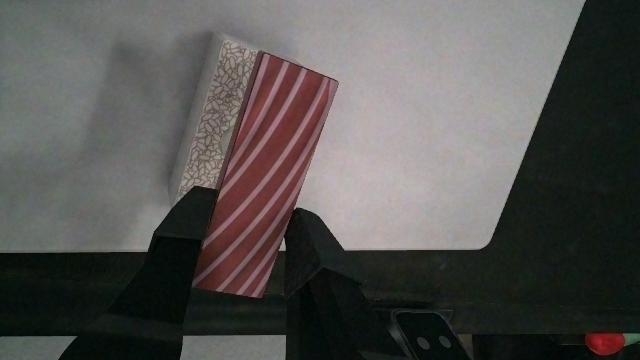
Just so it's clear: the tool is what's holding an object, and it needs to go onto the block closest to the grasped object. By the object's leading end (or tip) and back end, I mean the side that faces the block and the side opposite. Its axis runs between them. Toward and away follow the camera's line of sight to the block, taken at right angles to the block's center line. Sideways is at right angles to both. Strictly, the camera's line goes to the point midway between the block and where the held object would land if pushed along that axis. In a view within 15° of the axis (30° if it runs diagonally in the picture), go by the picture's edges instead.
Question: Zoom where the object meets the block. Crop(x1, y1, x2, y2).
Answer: crop(110, 10, 430, 330)
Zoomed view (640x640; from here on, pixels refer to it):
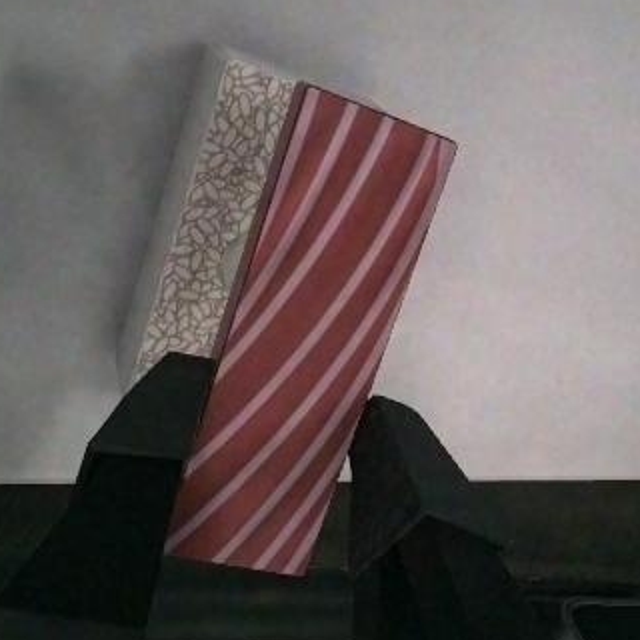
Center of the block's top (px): (261, 270)
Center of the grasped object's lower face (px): (296, 332)
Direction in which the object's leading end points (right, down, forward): [-0.27, -0.31, 0.91]
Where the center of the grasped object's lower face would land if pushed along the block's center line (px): (256, 263)

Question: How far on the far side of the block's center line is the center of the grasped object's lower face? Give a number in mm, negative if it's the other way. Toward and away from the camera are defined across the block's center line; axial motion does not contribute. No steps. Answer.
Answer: -2

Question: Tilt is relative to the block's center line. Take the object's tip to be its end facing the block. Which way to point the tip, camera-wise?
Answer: Toward the camera.

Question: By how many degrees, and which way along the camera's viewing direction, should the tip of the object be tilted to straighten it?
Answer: 9° toward the camera
